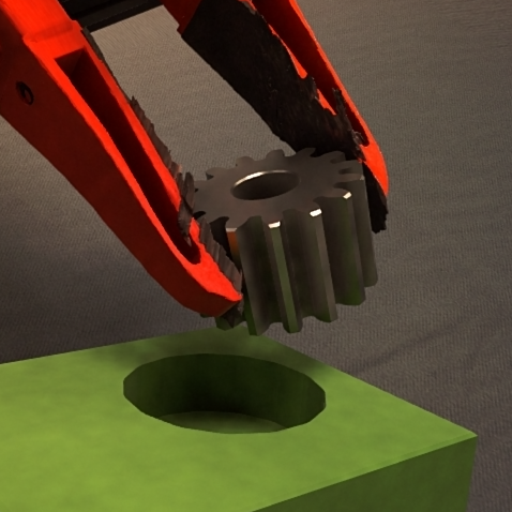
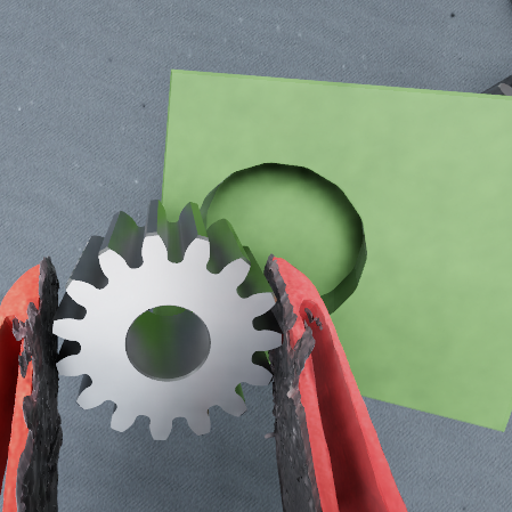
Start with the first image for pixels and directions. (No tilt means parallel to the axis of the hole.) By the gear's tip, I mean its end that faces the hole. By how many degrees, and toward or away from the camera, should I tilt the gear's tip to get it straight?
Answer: 14 degrees, toward the camera.

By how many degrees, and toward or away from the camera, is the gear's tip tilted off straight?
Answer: 14 degrees, away from the camera.

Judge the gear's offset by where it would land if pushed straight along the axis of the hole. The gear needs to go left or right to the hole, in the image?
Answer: Left

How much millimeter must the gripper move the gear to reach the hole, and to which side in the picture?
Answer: 11.7 mm to the left

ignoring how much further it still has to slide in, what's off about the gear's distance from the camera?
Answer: it's too far

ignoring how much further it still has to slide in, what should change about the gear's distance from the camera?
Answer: make it closer

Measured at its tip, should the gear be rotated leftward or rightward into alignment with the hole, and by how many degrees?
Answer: Leftward, 14°

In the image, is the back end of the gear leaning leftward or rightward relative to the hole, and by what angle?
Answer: Leftward, 14°
